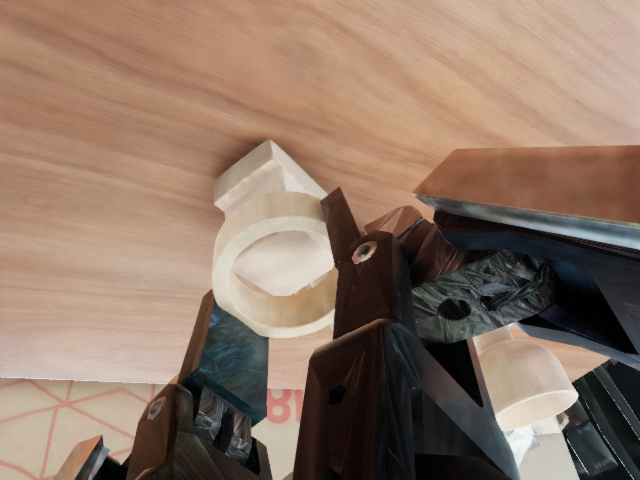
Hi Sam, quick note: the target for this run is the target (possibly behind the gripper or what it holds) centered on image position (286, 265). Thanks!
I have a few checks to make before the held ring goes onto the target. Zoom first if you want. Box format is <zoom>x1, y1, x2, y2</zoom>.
<zoom>130, 110, 390, 370</zoom>
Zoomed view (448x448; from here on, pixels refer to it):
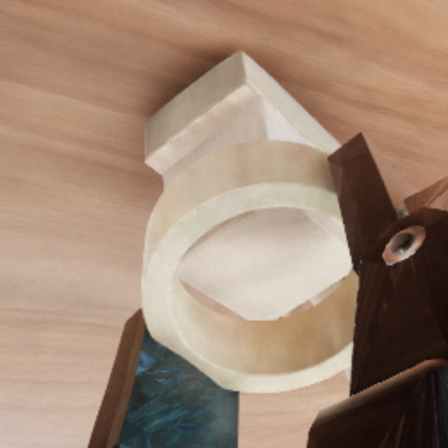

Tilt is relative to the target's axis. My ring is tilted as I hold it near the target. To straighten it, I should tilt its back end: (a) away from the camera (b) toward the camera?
a

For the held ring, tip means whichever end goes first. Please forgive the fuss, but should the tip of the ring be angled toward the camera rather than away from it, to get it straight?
Yes

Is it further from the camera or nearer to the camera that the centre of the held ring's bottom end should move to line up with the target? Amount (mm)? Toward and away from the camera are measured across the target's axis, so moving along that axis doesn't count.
14.5 mm further

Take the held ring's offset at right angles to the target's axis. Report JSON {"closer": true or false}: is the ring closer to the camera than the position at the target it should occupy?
{"closer": true}
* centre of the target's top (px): (269, 267)
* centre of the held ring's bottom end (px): (266, 245)
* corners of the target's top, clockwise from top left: (163, 272), (278, 190), (368, 263), (261, 330)
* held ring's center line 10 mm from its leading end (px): (272, 278)
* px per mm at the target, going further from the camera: 3.4
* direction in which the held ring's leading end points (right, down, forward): [-0.17, -0.52, 0.84]
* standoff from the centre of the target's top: 7.5 mm
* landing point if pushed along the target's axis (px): (260, 215)
